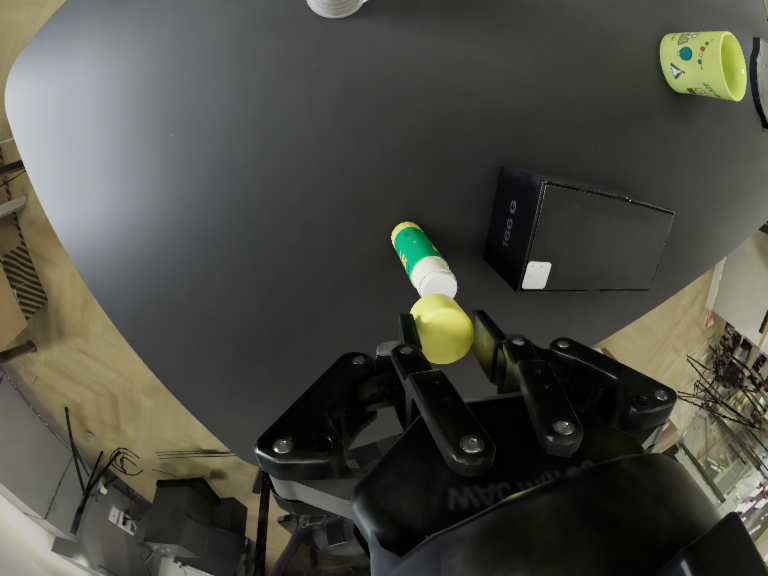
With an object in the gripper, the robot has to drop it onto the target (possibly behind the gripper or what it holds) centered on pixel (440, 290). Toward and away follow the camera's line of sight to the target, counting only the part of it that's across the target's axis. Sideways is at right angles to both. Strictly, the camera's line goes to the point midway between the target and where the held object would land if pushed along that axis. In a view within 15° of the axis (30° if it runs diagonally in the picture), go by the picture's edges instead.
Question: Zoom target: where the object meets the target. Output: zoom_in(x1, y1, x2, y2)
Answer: zoom_in(360, 250, 500, 390)
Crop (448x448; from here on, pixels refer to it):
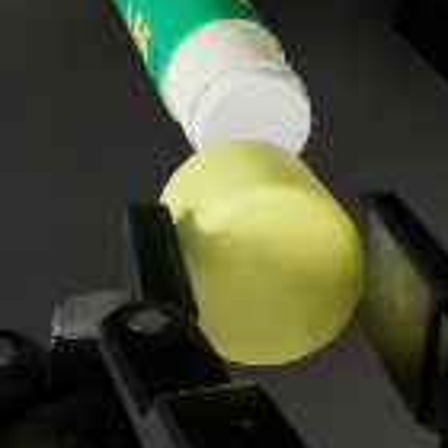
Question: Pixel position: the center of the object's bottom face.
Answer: [241, 221]
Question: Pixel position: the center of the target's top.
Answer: [256, 130]
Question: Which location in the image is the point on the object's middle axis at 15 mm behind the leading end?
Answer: [256, 249]
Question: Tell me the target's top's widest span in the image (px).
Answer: 119
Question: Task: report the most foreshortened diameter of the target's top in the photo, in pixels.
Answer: 99
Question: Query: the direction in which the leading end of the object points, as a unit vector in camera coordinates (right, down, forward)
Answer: [-0.03, -0.23, 0.97]
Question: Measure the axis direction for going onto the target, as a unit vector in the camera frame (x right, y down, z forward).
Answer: [-0.14, -0.46, 0.87]
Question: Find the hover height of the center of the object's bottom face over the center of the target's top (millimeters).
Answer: 32.2
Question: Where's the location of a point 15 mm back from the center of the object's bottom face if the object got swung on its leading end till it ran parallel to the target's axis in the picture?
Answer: [265, 269]
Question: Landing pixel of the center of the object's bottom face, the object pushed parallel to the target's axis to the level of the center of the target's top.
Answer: [198, 136]
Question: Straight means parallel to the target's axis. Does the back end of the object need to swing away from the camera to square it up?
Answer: Yes
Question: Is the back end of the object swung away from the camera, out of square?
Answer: No
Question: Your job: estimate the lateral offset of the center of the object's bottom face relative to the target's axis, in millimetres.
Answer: 12.5
